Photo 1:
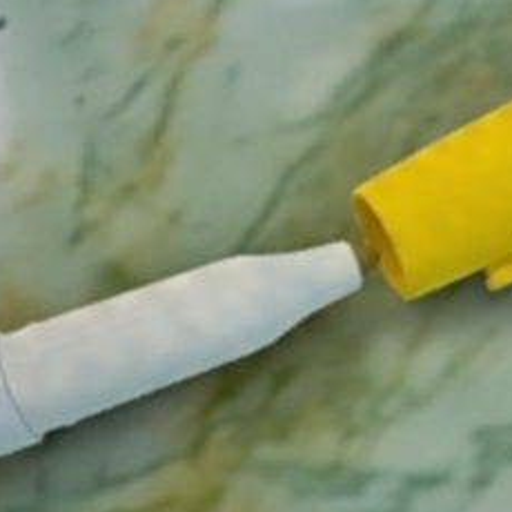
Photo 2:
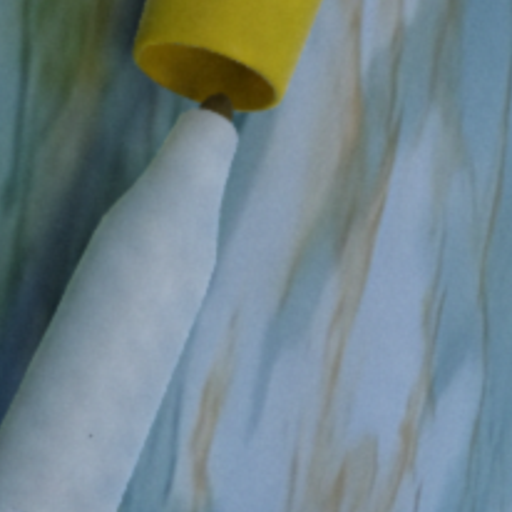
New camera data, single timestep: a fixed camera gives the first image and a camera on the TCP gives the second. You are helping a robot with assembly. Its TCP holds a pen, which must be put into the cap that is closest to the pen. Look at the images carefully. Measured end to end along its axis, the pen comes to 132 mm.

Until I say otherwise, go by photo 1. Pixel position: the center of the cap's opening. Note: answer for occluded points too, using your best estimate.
(380, 246)
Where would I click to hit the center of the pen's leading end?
(380, 254)
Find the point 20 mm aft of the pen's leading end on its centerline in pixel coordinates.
(160, 334)
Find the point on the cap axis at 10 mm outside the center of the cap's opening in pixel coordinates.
(278, 298)
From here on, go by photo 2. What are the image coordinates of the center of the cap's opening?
(206, 77)
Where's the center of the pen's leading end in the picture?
(223, 95)
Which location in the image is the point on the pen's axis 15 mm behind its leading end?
(138, 287)
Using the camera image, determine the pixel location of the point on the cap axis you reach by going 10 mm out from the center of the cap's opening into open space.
(159, 213)
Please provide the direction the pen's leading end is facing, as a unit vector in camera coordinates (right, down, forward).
[0.41, -0.85, 0.32]
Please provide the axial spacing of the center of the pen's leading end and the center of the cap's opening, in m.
0.0006 m
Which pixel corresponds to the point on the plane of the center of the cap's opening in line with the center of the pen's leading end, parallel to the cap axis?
(226, 86)
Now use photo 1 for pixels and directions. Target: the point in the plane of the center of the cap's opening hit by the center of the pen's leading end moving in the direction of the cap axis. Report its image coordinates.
(386, 250)
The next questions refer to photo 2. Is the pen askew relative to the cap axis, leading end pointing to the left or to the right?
right
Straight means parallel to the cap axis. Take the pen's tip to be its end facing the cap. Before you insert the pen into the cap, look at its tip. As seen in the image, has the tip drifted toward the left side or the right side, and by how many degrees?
The right side, 5 degrees
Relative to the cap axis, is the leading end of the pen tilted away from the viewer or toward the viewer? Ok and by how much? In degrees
away, 7 deg
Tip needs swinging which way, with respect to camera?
Toward the camera.
